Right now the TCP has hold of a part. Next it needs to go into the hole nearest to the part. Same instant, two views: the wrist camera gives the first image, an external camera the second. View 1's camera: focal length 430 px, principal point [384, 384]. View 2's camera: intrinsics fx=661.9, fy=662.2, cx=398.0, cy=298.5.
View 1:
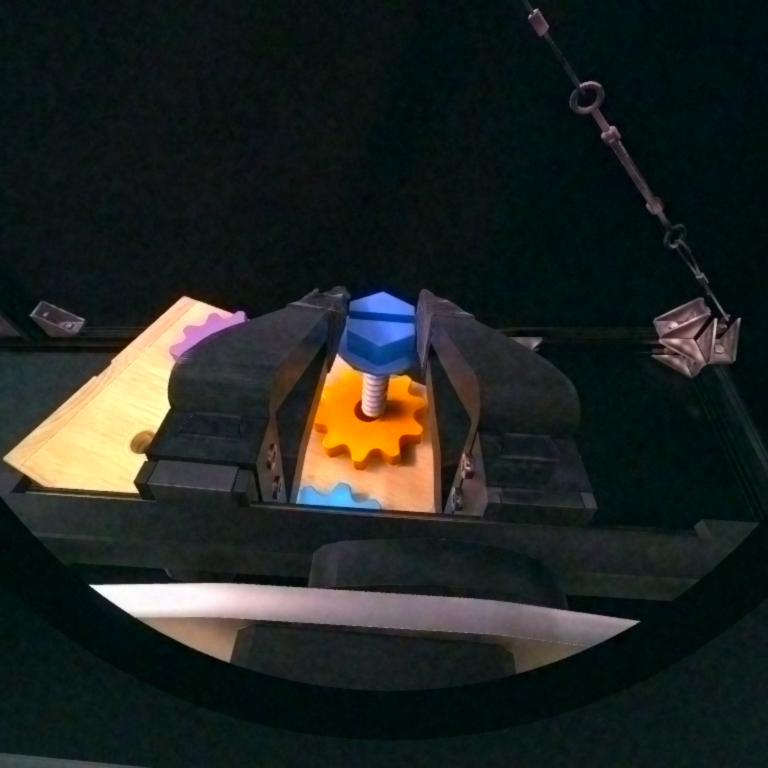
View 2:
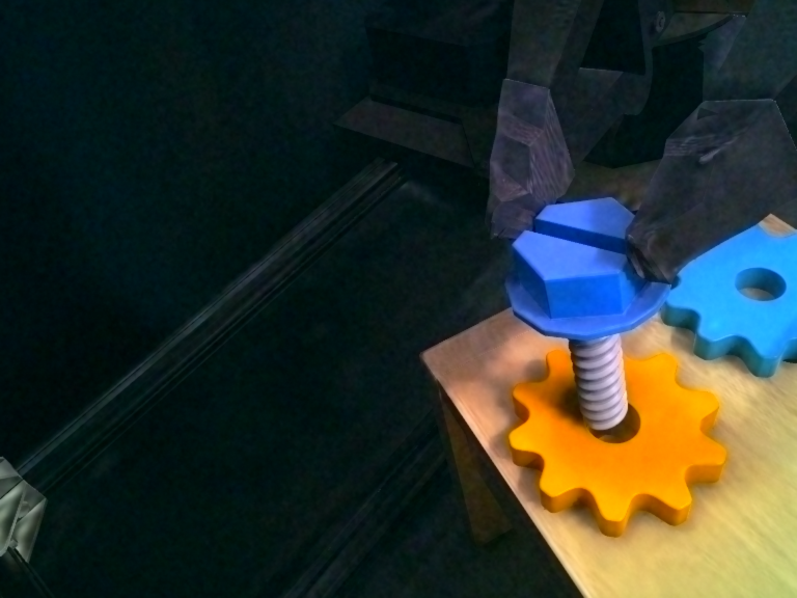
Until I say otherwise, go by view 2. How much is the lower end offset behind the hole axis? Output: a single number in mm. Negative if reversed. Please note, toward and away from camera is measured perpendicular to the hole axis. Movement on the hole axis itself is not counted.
0.7

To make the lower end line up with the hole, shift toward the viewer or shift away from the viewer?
Toward

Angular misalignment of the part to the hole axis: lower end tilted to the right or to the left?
Right

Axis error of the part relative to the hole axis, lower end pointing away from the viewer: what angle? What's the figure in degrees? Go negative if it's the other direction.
-3

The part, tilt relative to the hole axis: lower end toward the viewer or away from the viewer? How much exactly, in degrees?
3° toward
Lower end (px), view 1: [373, 407]
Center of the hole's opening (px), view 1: [368, 409]
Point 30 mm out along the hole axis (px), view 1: [362, 369]
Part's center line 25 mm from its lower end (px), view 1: [376, 375]
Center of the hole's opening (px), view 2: [612, 420]
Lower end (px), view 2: [603, 414]
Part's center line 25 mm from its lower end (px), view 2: [594, 351]
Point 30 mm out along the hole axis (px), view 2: [617, 347]
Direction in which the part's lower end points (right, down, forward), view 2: [0.29, 0.71, 0.64]
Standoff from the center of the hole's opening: 1.0 mm
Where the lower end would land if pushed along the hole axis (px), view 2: [603, 416]
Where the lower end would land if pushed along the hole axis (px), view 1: [373, 408]
